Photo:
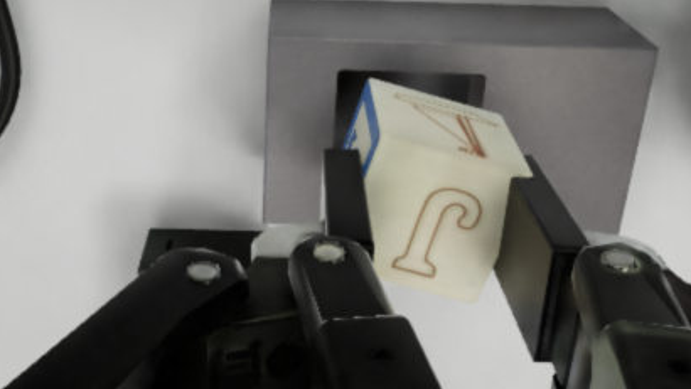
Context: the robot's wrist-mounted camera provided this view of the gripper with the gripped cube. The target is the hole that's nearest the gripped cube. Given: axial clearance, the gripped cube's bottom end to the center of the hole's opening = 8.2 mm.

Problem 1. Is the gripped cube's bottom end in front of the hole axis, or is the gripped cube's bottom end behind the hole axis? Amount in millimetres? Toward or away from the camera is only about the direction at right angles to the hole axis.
0.3 mm behind
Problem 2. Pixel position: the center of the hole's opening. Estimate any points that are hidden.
x=405, y=139
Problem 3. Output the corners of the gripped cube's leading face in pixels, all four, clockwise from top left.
x=367, y=75, x=502, y=113, x=451, y=229, x=324, y=194
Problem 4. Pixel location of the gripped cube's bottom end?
x=411, y=155
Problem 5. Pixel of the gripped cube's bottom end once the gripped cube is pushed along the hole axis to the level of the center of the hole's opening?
x=406, y=139
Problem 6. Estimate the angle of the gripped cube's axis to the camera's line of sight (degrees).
27
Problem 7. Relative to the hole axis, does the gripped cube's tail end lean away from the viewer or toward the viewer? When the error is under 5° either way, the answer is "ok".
ok
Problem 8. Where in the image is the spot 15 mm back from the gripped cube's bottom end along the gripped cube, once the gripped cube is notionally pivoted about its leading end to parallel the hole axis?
x=420, y=186
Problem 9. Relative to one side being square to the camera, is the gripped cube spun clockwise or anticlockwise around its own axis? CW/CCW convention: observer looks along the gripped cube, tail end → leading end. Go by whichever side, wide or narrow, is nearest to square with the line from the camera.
Clockwise
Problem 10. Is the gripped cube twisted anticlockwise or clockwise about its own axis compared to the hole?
Clockwise
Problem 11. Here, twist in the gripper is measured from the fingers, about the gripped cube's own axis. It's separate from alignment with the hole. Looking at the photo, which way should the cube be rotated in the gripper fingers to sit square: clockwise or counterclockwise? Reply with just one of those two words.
counterclockwise
